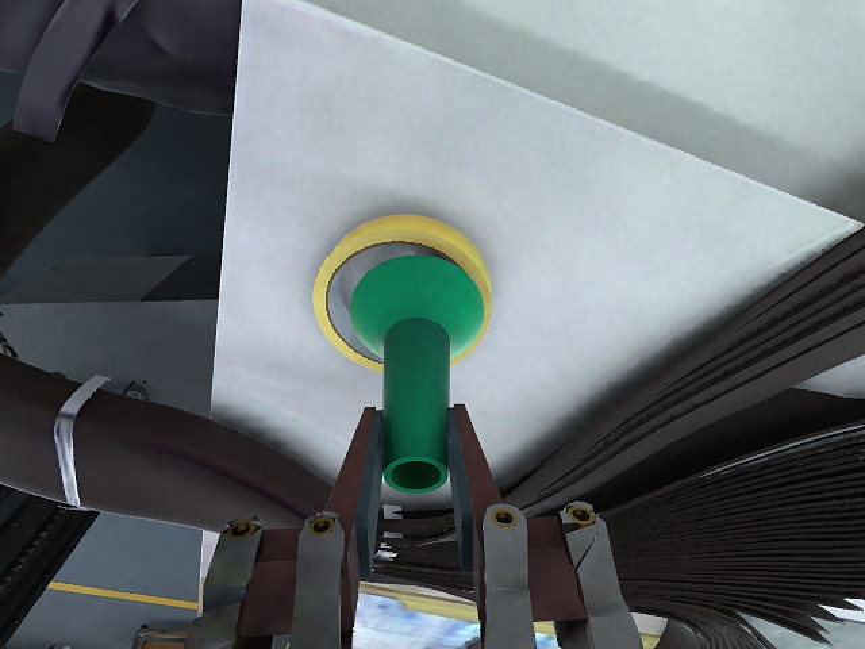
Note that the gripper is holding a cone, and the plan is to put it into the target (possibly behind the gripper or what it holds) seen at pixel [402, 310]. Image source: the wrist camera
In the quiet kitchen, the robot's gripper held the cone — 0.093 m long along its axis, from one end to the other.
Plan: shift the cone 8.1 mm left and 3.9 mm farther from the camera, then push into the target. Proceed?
Not yet. Tilt the cone's rear end 4.5 degrees closer to the camera, pivoting on its leading end. Then make that move, and guide it straight in.
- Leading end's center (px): (417, 313)
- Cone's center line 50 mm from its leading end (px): (415, 383)
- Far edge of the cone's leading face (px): (411, 362)
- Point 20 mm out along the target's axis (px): (399, 331)
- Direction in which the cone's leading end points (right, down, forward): [-0.02, -0.62, 0.79]
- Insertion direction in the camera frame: [0.01, -0.55, 0.84]
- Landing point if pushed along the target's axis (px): (417, 306)
